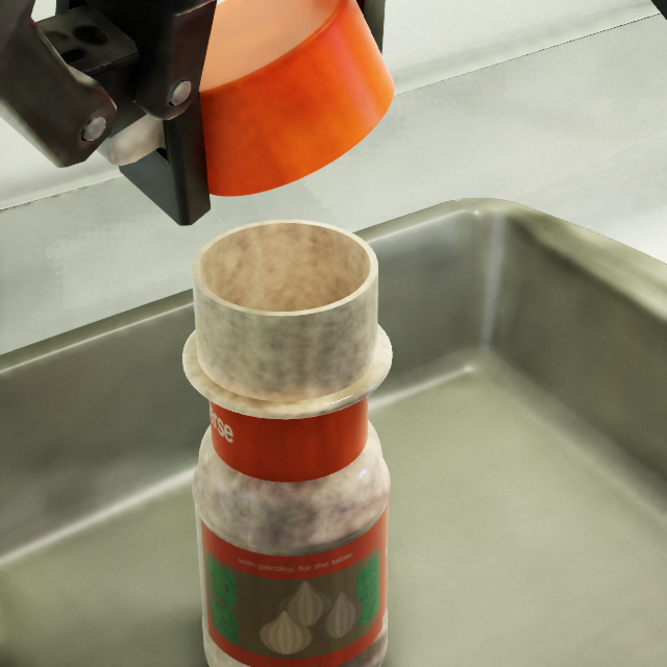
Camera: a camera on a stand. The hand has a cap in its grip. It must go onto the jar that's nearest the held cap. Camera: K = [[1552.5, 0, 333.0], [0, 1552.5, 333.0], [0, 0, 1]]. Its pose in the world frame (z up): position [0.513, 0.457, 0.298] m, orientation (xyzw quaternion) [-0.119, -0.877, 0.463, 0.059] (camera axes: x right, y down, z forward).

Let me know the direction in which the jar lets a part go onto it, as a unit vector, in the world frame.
[0.00, 0.00, -1.00]
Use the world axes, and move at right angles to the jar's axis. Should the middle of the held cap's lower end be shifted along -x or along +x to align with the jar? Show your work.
Move right ≈ -2.3 mm, along [-0.97, 0.23, 0.00]
Move farther from the camera ≈ 0.5 mm, along [-0.23, -0.97, 0.00]
x: -2.3 × -0.97 + 0.5 × -0.23 = 2.1 mm
So: +x
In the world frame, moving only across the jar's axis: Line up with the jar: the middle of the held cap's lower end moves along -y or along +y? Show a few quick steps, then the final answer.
Move right ≈ -2.3 mm, along [-0.97, 0.23, 0.00]
Move farther from the camera ≈ 0.5 mm, along [-0.23, -0.97, 0.00]
y: -2.3 × 0.23 + 0.5 × -0.97 = -1.0 mm
So: -y
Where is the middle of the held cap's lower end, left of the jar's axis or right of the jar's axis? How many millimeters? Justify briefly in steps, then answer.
Leading end at (292, 130), jar at (284, 264)
Gap along the axis ≈ 31.1 mm
Pushed straight on, it lands at (296, 265)
Its miss has a component of 11.3 px right
Scale that way ≈ 4.84 px/mm
Offset = 11.3 / 4.84 = 2.3 mm
So: 2.3 mm right
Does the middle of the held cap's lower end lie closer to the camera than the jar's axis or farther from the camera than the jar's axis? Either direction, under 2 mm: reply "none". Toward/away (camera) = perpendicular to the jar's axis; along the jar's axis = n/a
none
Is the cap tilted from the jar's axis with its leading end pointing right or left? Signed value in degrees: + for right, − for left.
24
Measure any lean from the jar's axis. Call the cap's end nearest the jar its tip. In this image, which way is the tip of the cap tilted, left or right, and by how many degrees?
Right, 24 degrees
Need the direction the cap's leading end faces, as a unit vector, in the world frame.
[-0.39, 0.10, -0.91]
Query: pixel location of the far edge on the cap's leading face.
(291, 83)
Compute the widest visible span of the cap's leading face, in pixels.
223
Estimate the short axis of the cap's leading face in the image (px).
91
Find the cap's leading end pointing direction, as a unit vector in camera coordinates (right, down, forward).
[0.41, 0.75, 0.52]
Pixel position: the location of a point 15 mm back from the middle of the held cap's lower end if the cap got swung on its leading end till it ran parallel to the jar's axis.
(291, 59)
